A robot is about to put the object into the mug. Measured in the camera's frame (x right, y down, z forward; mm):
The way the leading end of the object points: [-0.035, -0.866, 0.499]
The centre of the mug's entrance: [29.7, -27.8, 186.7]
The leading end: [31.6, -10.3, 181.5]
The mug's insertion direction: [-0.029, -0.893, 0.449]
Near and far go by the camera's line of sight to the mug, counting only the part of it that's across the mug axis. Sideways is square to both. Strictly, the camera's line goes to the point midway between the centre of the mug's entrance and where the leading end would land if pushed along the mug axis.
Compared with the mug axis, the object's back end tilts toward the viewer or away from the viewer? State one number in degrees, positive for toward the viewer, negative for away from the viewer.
+3
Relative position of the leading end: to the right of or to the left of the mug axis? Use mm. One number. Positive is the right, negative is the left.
+0.7
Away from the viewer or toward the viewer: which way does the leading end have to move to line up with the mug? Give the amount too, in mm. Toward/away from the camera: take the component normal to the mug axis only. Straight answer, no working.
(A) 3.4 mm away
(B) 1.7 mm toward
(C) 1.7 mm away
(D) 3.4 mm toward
D
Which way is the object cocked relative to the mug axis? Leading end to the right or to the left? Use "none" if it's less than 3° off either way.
none
